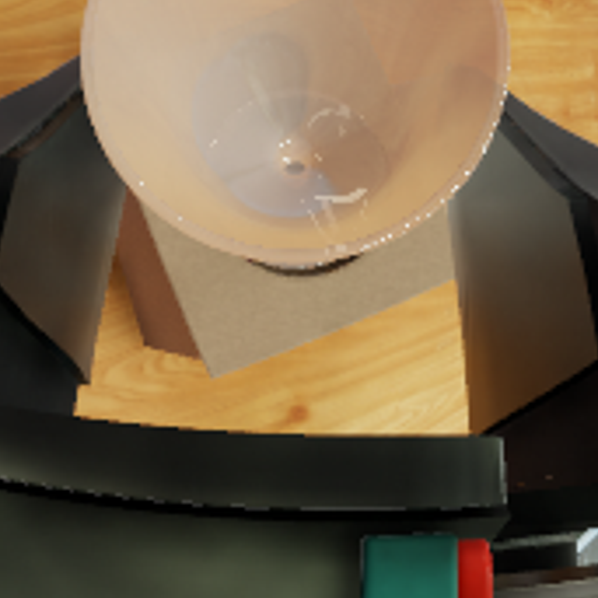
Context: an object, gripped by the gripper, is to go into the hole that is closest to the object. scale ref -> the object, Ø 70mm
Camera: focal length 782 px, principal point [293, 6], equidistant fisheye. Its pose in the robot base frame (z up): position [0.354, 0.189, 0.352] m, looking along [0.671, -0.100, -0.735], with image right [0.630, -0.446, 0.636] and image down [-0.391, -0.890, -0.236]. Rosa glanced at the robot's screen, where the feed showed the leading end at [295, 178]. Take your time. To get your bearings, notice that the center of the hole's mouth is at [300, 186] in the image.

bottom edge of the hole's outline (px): [301, 277]
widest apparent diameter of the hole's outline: 184 px
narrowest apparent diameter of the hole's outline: 180 px
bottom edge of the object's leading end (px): [295, 268]
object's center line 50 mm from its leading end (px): [294, 165]
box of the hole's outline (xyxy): [209, 96, 391, 277]
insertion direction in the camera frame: [0.00, 0.29, 0.96]
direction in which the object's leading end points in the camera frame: [0.00, 0.30, 0.96]
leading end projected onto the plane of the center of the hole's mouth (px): [295, 178]
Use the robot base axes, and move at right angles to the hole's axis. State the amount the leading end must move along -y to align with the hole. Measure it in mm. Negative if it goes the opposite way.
3.5
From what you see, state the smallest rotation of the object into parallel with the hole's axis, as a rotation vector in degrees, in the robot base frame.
[0, 0, 0]
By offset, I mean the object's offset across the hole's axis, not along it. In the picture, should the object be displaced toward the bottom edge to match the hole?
Yes
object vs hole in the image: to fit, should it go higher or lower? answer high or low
low
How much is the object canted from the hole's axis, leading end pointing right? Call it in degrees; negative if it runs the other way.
0
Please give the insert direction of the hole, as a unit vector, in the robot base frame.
[0.52, -0.35, -0.77]
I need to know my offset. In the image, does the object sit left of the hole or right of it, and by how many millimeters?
Left of it, 2.2 mm
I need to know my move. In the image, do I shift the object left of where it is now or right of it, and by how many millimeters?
Right of it, 2.2 mm
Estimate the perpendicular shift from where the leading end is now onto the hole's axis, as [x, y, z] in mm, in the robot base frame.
[-0.3, -3.5, 1.4]
